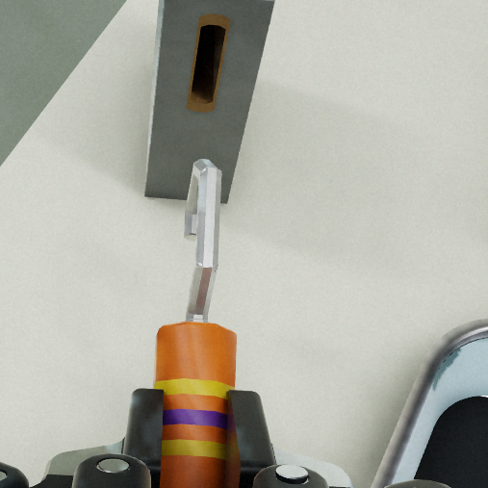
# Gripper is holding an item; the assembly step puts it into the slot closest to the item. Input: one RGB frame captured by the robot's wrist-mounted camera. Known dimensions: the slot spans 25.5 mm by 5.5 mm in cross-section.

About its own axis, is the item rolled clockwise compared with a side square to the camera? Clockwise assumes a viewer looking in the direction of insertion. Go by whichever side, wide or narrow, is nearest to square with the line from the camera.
Yes

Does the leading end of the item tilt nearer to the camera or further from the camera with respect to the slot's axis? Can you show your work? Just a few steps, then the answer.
Leading end at (203, 159)
50 mm back along its center line: (193, 385)
If it were straight, that would be at (197, 368)
The difference has a component of 22.4 px further from the camera
At about 2.1 px/mm, that's 22.4 / 2.1 = 10.7 mm
Its rear end leans asin(10.7 / 50) = 12° that way, so its leading end points nearer to the camera
So: Nearer

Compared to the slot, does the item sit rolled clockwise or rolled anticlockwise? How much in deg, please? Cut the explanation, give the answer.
Clockwise, 3 deg

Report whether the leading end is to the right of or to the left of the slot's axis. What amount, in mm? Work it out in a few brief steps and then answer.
Leading end at (203, 159), slot at (207, 66)
Gap along the axis ≈ 26.7 mm
Pushed straight in, it lands at (207, 65)
Its miss has a component of 0.1 px to the left
Scale that way ≈ 4.37 px/mm
Offset = 0.1 / 4.37 = 0.0 mm
So: 0.0 mm

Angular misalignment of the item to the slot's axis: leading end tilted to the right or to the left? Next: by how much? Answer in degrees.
Right, 1 deg

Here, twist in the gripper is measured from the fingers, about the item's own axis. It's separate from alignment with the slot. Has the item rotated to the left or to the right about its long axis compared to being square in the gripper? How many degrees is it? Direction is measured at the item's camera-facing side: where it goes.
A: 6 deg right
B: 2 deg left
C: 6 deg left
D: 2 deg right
A
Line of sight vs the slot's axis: 47 deg
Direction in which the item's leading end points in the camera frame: [0.05, -0.97, 0.24]
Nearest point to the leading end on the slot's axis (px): (204, 160)
